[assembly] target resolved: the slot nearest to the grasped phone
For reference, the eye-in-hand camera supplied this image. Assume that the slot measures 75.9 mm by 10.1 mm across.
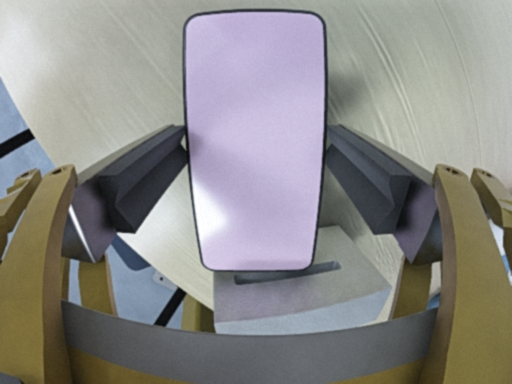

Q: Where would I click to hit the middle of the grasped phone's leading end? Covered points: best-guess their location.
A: (257, 269)

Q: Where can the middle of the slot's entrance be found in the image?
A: (290, 273)

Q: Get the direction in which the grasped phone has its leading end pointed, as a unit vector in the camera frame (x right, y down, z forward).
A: [0.01, 0.94, 0.35]

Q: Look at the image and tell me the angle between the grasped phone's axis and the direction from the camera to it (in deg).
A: 50 degrees

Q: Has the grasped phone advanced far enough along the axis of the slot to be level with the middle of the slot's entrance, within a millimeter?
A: No

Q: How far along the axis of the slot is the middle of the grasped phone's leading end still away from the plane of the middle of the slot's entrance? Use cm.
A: 0.39 cm

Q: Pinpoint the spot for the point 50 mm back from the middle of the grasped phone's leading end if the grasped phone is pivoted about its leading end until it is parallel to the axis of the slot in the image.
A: (256, 201)

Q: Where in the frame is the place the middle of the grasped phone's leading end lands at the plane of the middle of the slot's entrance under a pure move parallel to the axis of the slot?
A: (257, 273)

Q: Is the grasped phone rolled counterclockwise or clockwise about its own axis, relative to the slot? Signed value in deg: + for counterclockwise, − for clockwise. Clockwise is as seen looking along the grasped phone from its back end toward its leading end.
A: -9

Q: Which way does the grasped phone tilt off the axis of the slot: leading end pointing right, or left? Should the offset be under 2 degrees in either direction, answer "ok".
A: ok

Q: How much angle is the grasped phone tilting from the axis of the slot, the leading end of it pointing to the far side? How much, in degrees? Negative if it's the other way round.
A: -1
